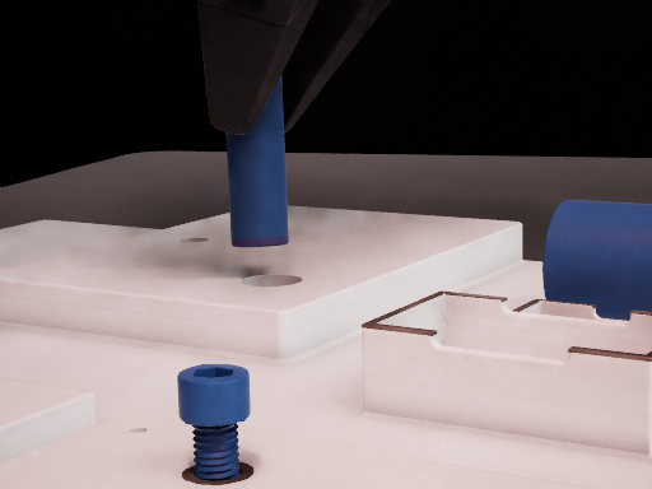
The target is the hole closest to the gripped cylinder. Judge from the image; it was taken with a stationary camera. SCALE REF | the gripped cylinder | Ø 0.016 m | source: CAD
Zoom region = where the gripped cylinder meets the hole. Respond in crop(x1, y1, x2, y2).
crop(150, 100, 380, 330)
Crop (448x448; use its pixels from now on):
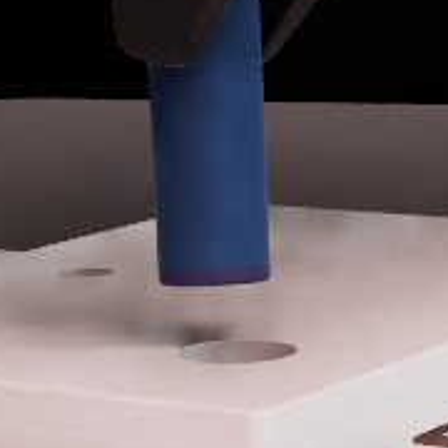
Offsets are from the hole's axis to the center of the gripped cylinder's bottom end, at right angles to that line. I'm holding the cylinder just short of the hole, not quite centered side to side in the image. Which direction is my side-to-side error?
Leftward.
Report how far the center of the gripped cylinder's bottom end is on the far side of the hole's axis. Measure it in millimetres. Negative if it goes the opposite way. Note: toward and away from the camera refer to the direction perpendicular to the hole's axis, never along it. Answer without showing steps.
4.8
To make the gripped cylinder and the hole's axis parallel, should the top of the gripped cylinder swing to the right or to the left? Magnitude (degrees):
1° right
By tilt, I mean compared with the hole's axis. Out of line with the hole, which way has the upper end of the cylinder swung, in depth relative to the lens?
Away from the lens
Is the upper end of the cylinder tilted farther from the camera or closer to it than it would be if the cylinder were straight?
farther
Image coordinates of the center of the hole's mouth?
(237, 350)
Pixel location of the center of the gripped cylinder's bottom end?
(215, 282)
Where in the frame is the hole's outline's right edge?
(296, 349)
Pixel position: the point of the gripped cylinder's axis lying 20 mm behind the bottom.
(208, 142)
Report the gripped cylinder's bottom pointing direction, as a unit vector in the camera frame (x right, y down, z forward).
[0.04, 1.00, 0.07]
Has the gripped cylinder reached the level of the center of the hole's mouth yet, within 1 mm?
No
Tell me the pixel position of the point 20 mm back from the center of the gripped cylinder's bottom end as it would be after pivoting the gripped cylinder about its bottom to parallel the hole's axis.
(210, 143)
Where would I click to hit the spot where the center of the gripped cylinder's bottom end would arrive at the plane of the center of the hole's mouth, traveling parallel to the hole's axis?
(216, 344)
